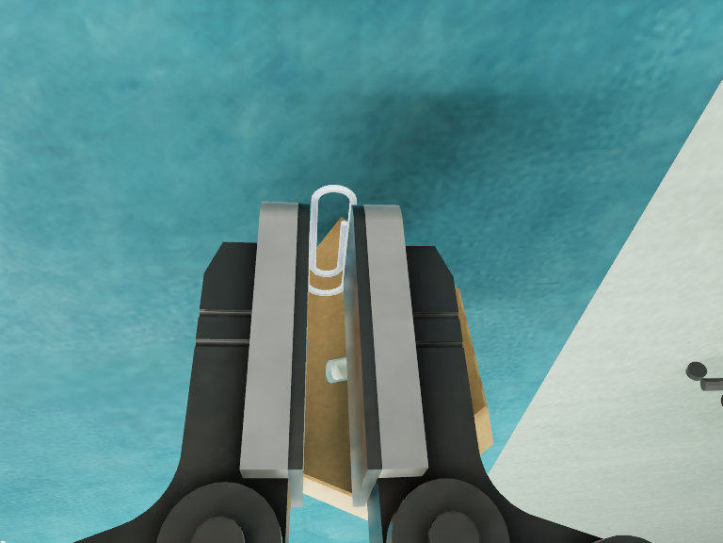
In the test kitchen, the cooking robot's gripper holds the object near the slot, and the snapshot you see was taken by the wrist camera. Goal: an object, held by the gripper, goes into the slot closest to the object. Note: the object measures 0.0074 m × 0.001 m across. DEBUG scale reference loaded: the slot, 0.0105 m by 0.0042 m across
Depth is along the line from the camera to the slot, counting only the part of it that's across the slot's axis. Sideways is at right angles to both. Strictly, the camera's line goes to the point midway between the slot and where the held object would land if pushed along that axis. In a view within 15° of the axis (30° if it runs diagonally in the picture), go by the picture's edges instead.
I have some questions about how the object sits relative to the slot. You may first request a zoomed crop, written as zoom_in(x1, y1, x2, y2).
zoom_in(160, 140, 450, 430)
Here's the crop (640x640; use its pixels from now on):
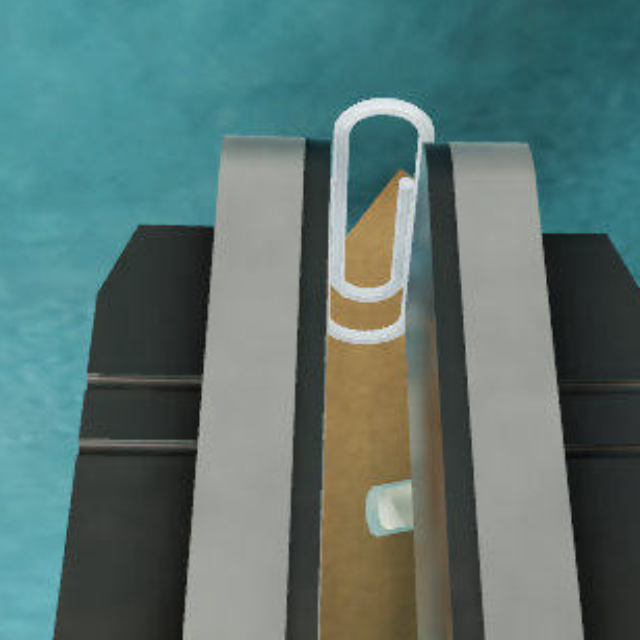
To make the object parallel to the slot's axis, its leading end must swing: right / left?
Right
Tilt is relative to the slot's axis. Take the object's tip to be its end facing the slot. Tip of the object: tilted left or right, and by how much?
Left by 15°
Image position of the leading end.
(363, 340)
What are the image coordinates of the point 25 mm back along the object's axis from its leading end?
(376, 132)
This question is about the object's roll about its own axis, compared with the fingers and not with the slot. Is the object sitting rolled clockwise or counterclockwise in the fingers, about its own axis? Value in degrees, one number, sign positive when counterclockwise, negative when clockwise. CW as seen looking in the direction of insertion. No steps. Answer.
-1
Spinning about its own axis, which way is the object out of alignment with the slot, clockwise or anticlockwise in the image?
It's out clockwise.
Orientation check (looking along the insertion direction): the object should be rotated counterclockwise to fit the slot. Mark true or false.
True
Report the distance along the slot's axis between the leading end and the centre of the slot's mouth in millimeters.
24 mm
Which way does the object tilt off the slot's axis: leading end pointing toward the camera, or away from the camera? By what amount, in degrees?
Away, 9°
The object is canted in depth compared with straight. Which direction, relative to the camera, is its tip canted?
Away from the camera
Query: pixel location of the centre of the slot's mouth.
(434, 499)
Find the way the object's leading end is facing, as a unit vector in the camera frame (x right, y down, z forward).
[-0.08, 0.56, 0.83]
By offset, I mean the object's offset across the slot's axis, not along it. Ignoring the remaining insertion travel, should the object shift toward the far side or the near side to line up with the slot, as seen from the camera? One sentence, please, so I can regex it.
It should shift toward the near side.
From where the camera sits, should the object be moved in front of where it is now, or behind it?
in front
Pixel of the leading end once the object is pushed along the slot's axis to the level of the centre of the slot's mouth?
(432, 480)
